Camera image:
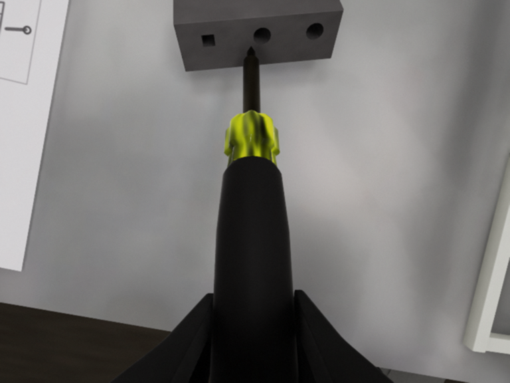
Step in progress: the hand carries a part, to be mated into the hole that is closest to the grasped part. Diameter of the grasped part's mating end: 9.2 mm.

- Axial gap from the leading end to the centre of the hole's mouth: 5.5 mm
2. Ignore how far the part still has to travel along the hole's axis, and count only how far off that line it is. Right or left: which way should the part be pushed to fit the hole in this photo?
It should be pushed to the right.
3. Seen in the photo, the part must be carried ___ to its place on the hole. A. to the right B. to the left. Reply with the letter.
A
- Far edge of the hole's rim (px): [263, 43]
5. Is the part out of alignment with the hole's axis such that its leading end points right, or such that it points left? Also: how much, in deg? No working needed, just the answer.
6 degrees right
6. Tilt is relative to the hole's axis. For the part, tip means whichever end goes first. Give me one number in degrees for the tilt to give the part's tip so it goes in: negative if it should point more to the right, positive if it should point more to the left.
+6°
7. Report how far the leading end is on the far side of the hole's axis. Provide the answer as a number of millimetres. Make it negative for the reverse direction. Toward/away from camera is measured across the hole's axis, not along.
+0.3
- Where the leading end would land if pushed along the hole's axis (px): [249, 39]
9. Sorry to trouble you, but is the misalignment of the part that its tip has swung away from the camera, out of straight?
Yes
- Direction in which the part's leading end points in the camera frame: [-0.01, -0.87, 0.49]
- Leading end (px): [251, 45]
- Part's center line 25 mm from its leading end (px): [251, 74]
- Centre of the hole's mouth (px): [262, 36]
